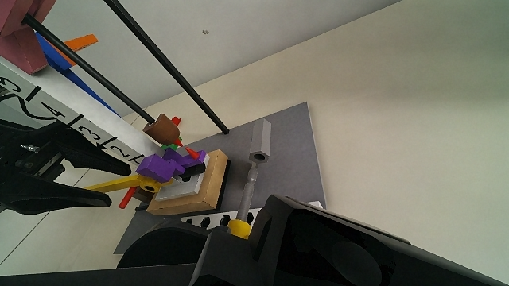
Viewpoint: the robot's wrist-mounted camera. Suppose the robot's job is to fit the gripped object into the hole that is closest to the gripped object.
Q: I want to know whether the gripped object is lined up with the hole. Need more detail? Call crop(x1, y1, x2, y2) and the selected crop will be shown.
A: crop(220, 100, 320, 200)
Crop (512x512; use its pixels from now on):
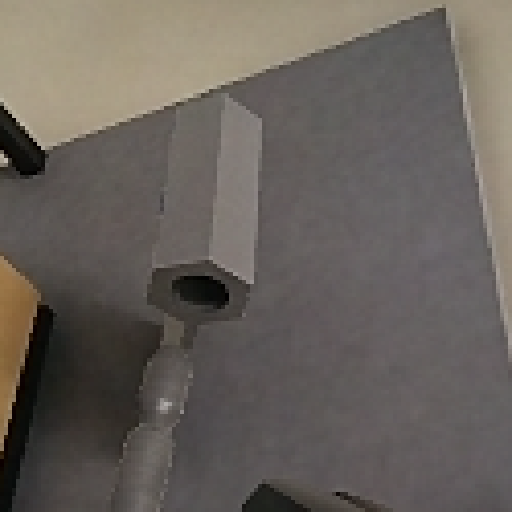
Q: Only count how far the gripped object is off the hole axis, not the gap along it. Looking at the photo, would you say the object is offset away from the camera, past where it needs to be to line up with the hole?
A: Yes
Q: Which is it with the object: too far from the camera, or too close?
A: Too far from the camera, 3 mm.
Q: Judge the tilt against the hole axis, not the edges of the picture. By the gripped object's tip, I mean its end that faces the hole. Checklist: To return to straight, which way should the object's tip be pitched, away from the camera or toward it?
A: The tip should be pitched 3.7° toward the camera.
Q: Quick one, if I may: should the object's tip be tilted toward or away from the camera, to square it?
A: Toward
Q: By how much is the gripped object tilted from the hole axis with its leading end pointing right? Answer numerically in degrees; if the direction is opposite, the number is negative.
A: 6.1
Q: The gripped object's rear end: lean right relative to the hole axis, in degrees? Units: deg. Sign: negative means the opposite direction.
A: -6.1
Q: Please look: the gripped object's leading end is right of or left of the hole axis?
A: left
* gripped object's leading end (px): [174, 351]
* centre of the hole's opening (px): [198, 294]
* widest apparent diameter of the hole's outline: 63 px
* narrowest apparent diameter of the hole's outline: 37 px
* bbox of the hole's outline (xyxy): [167, 275, 229, 313]
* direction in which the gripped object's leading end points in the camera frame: [0.20, -0.68, 0.70]
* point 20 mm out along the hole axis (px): [187, 401]
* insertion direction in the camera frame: [0.10, -0.74, 0.66]
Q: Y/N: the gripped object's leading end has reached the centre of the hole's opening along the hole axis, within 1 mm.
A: no
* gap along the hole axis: 10 mm
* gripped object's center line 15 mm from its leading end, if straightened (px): [164, 436]
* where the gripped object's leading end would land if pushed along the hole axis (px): [179, 302]
